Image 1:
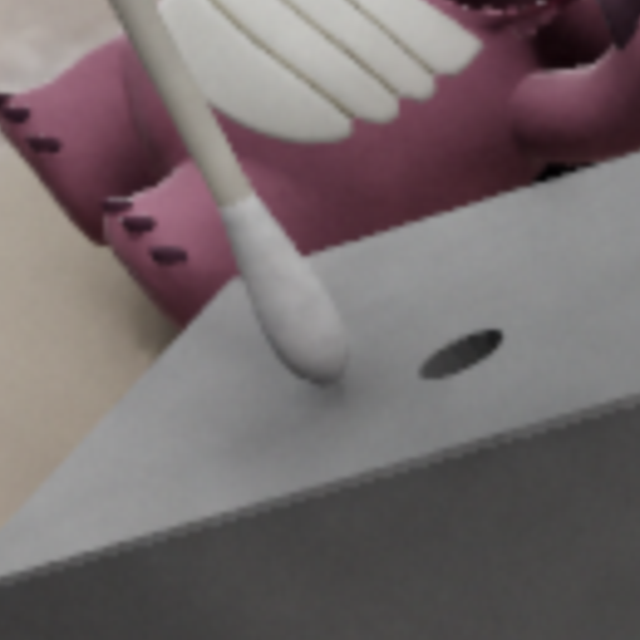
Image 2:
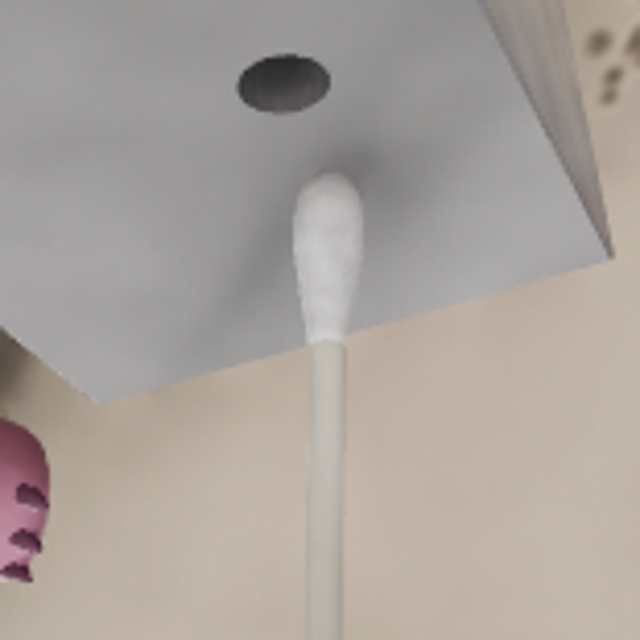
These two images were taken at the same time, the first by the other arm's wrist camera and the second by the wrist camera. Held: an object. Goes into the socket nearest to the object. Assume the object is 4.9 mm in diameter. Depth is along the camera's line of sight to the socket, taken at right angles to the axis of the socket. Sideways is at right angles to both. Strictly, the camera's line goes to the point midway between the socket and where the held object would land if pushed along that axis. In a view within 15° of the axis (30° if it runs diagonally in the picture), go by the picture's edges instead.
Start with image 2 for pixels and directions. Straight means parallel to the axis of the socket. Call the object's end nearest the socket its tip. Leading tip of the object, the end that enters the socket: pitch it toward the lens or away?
Away
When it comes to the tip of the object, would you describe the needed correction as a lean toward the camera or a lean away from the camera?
Away
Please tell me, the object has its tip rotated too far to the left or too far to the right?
Too far to the right.
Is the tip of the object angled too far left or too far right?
Too far right
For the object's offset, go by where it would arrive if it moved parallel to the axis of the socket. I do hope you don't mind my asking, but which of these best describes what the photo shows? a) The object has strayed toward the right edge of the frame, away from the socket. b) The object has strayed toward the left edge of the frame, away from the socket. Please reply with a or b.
a
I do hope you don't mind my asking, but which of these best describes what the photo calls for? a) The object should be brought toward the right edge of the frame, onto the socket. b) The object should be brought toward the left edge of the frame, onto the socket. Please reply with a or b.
b
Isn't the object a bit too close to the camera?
No
